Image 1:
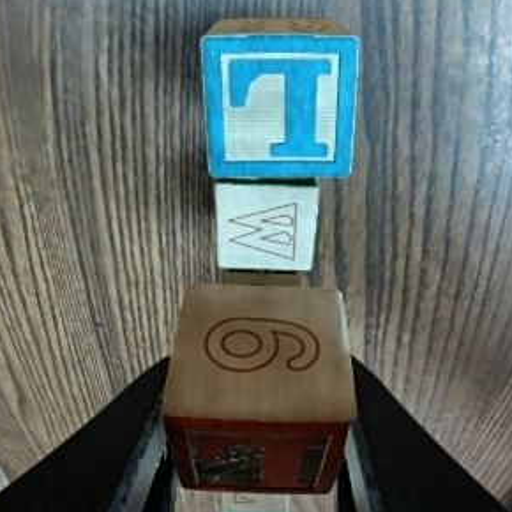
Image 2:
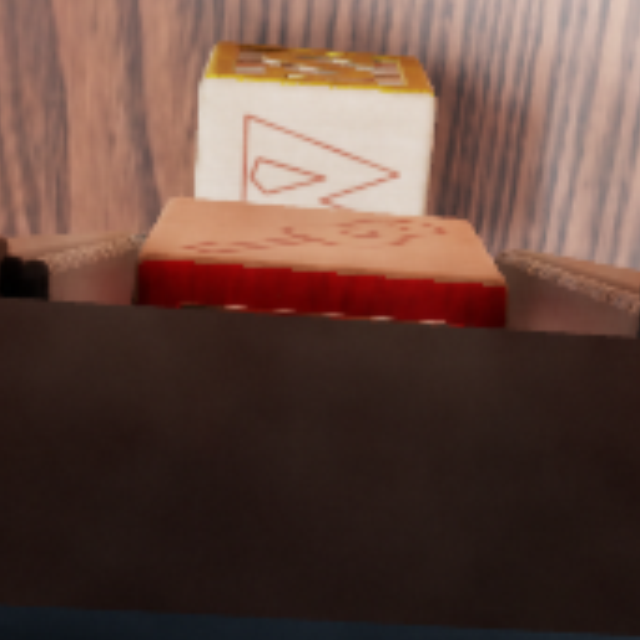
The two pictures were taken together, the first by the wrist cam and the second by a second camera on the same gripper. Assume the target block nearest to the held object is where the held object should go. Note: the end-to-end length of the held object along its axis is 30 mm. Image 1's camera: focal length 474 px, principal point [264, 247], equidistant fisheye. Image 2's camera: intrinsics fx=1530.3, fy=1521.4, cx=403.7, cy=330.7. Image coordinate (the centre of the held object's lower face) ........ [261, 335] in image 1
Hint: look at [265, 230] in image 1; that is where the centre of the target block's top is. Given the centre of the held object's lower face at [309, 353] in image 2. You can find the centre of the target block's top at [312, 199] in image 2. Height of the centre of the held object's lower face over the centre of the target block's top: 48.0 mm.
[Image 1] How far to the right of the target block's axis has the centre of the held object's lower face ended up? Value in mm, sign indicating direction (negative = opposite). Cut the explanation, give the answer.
+0.1

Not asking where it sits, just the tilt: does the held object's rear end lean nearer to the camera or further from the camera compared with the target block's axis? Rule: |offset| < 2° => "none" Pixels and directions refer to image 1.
Further

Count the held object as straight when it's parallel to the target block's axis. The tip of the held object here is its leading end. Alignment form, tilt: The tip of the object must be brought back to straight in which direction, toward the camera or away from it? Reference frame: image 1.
The tip must be brought back 5° away from the camera.

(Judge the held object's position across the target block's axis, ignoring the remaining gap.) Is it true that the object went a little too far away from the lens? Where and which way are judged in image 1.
No

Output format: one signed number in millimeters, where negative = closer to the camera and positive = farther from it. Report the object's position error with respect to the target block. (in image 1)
-3.7
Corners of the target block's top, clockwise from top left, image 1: [213, 183], [320, 186], [311, 272], [216, 269]
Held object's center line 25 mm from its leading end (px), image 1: [258, 440]
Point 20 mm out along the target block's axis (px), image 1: [263, 270]
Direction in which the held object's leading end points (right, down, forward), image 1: [0.02, -0.62, 0.78]
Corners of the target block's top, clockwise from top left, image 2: [199, 74], [439, 92], [417, 316], [189, 302]
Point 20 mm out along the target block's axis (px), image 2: [312, 241]
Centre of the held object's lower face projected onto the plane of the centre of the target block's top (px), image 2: [308, 226]
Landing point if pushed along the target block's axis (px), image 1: [266, 219]
